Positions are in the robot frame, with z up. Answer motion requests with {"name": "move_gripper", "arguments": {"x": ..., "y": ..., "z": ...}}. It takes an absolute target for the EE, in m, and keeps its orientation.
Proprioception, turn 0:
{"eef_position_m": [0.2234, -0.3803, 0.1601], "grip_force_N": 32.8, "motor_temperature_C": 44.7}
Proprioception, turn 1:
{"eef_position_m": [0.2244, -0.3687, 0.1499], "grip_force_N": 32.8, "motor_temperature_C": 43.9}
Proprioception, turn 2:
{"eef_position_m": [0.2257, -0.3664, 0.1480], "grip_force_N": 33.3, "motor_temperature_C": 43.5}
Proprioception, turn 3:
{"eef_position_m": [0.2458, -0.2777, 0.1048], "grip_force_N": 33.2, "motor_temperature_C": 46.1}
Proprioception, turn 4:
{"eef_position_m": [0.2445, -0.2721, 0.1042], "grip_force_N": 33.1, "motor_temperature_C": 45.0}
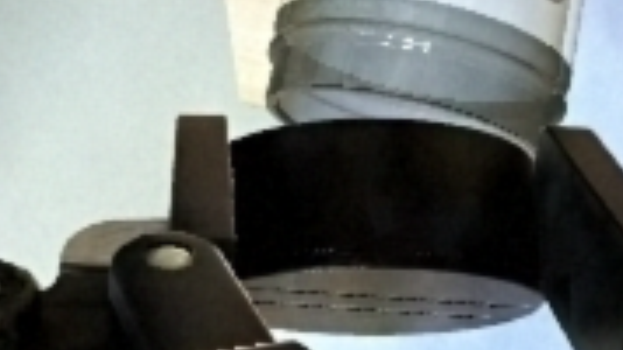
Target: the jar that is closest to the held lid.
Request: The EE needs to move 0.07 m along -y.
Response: {"name": "move_gripper", "arguments": {"x": 0.2445, "y": -0.3421, "z": 0.1042}}

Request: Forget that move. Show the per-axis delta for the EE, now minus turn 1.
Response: [0.0201, 0.0966, -0.0457]
